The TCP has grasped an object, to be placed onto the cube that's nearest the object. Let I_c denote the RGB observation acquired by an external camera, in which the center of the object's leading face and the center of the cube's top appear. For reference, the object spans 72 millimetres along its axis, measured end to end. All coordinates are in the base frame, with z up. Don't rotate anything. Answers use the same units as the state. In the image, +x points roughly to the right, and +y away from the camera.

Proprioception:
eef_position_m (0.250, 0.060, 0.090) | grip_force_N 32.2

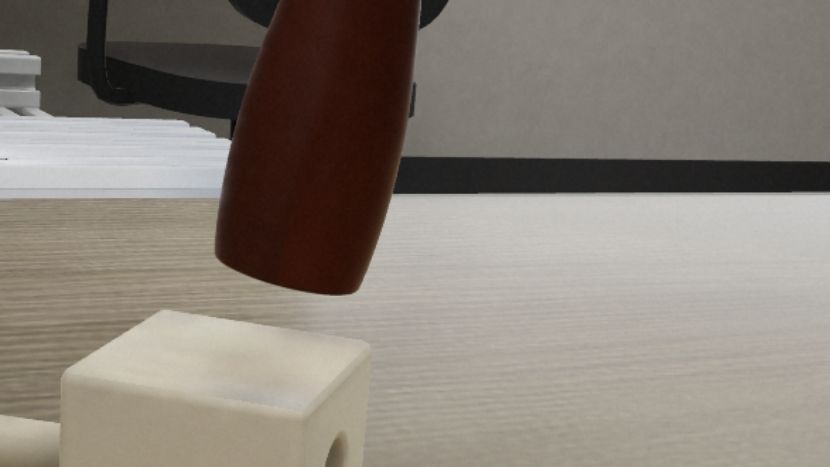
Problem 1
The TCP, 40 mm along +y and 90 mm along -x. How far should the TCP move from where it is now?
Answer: (-0.090, 0.040, 0.000)
